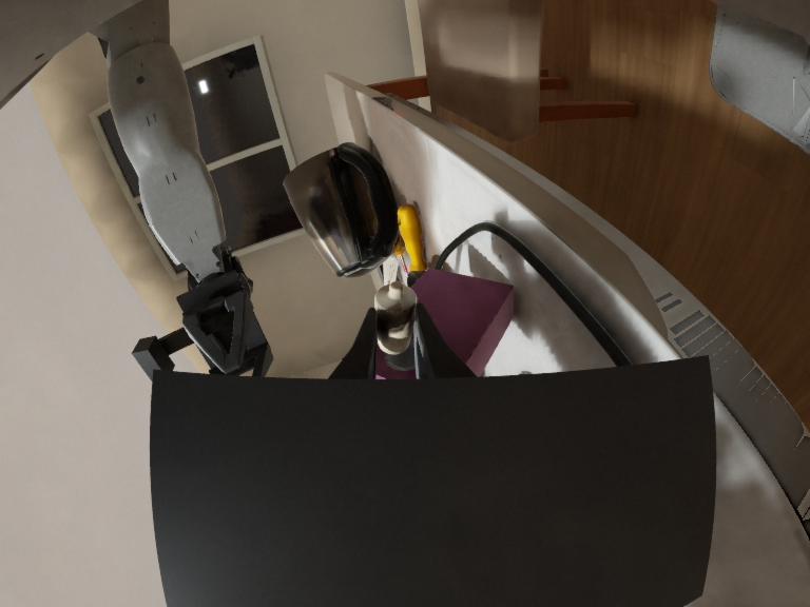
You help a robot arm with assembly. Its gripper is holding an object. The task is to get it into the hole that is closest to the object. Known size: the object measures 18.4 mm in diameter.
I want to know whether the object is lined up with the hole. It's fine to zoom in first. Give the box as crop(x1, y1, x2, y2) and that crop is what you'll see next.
crop(320, 260, 450, 390)
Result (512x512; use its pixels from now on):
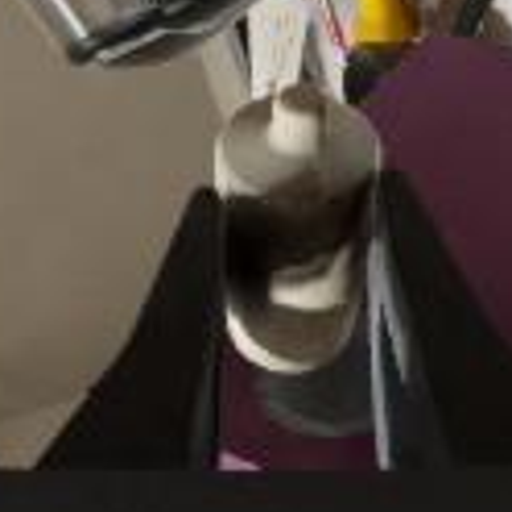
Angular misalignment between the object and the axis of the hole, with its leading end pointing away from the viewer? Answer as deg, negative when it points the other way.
10
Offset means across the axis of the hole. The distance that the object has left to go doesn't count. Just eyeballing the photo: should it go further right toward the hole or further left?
It should go further right.
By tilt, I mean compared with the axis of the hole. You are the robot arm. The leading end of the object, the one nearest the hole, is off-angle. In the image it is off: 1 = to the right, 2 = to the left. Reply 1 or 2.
2
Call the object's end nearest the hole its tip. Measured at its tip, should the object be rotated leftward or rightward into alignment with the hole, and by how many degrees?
Rightward, 11°
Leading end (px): (290, 326)
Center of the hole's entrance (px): (342, 368)
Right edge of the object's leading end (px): (350, 318)
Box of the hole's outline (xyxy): [270, 317, 414, 423]
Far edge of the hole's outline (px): (329, 320)
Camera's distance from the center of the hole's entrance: 18.1 cm
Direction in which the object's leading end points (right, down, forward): [-0.06, 0.70, 0.71]
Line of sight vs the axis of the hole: 45 degrees
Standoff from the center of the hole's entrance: 8.9 mm
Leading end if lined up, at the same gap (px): (330, 319)
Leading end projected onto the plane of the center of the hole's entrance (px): (302, 374)
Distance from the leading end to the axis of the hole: 5.3 mm
